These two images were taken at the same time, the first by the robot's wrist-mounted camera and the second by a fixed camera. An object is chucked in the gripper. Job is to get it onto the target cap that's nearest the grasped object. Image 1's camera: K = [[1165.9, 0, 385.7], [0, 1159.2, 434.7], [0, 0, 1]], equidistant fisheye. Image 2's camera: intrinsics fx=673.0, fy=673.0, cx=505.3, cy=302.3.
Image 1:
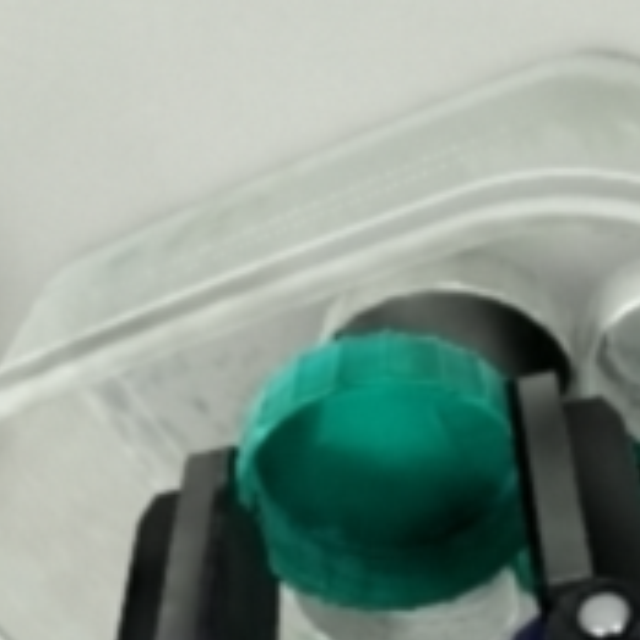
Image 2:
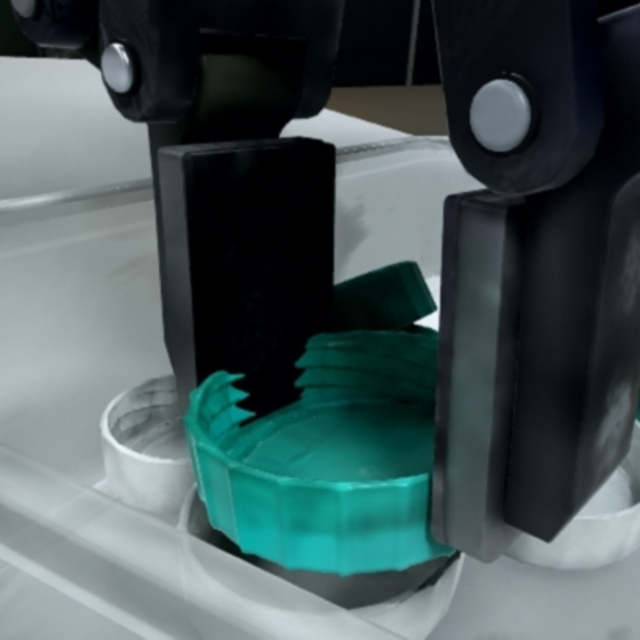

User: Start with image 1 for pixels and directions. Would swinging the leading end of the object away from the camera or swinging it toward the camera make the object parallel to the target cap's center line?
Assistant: Toward
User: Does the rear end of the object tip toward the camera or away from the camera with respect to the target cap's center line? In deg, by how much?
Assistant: 2 deg toward
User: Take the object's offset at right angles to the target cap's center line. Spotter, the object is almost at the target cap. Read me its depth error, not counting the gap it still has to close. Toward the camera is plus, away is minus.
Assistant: -0.6 mm
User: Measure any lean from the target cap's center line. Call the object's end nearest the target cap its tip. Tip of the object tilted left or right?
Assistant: Left
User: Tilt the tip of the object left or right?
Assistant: Right
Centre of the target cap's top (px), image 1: (446, 402)
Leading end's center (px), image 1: (388, 447)
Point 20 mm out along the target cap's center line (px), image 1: (436, 498)
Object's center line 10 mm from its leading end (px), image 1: (388, 496)
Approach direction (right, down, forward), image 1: [0.10, -0.65, 0.76]
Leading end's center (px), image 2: (366, 472)
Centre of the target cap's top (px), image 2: (333, 503)
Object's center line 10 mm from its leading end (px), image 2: (367, 405)
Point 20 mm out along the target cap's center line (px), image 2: (343, 384)
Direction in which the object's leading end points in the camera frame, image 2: [-0.08, 0.94, 0.33]
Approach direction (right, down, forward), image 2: [-0.16, 0.90, 0.39]
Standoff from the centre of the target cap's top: 10.5 mm
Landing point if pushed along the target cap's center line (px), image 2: (360, 534)
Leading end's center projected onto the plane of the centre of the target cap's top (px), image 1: (395, 399)
